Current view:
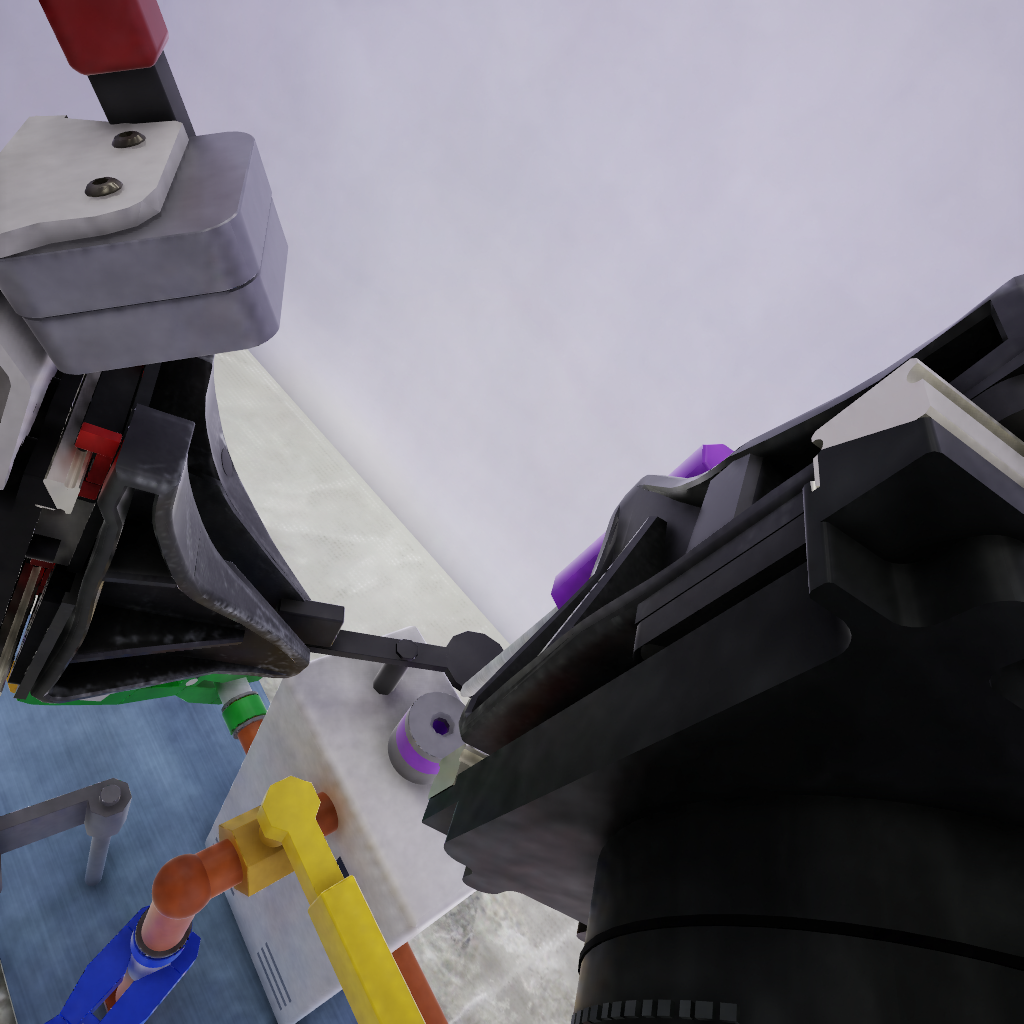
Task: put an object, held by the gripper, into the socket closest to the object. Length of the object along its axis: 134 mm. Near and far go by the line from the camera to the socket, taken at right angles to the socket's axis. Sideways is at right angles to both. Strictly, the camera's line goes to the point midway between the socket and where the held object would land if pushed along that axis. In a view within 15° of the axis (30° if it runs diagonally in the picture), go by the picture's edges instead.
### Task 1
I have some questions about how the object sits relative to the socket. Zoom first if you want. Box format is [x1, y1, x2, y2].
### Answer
[390, 630, 540, 780]
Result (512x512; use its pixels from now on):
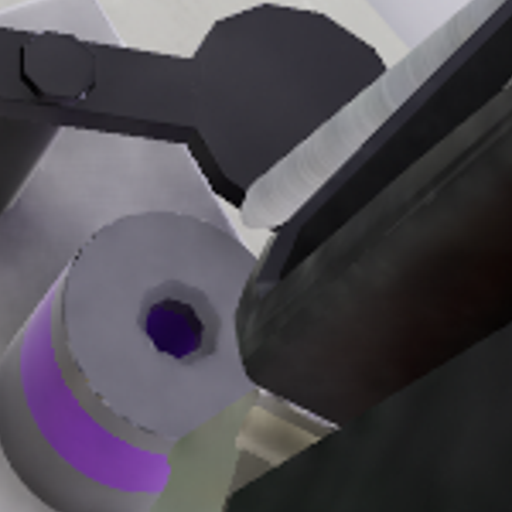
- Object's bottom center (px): (250, 218)
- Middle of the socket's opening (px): (179, 322)
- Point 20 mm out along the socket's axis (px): (248, 239)
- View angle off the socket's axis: 34 degrees
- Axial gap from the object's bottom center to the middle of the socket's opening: 31.1 mm
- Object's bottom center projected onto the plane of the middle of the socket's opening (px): (140, 350)
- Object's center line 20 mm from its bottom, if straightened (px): (330, 121)
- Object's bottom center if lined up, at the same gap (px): (289, 189)

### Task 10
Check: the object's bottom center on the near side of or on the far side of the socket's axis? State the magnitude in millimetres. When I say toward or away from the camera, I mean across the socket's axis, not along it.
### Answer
6.1 mm to the near side

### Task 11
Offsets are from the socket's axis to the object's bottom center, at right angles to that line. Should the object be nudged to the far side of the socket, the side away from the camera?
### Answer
Yes

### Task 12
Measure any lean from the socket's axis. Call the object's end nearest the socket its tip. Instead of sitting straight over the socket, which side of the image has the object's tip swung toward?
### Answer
Left

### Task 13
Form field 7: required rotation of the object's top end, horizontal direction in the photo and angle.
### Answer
Left, 7°
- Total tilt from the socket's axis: 7 degrees
